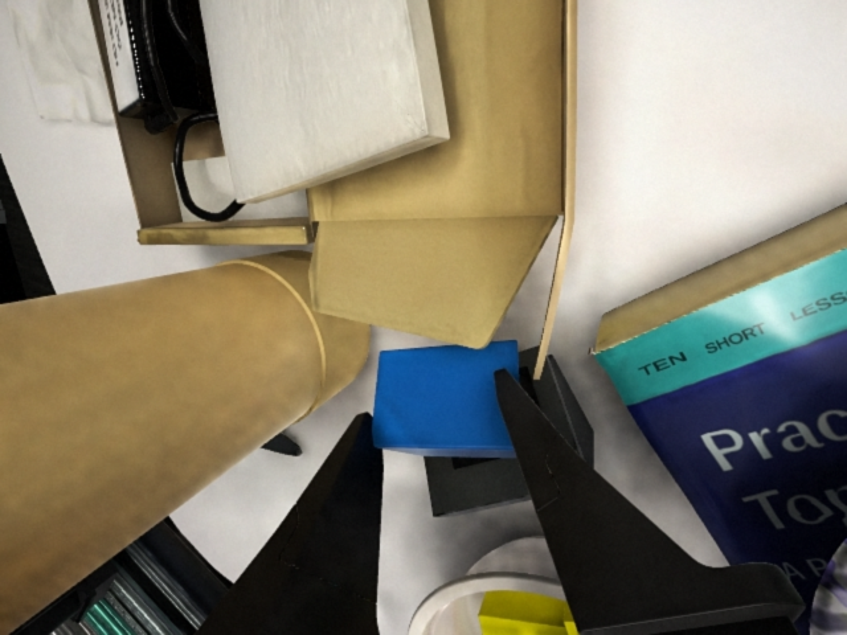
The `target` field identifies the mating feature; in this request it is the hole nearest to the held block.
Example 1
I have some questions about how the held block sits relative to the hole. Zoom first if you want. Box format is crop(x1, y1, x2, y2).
crop(380, 360, 580, 560)
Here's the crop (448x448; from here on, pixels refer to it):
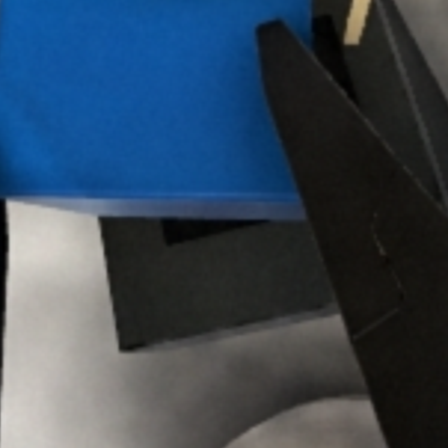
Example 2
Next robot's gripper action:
Roll the held block 14° counterclockwise, as seen from its rear end. Move the held block 0.24 cm right and 0.23 cm up in the image. Then slide it straight in.
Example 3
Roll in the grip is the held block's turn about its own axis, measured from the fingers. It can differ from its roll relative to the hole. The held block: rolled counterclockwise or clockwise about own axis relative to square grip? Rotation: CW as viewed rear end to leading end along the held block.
clockwise
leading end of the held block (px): (197, 115)
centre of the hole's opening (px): (249, 128)
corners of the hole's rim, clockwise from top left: (132, 74), (330, 12), (386, 191), (165, 246)
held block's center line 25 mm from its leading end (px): (147, 82)
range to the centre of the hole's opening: 18.1 cm
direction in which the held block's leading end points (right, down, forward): [0.38, 0.39, 0.84]
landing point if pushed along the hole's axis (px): (237, 141)
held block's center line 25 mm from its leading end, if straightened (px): (142, 80)
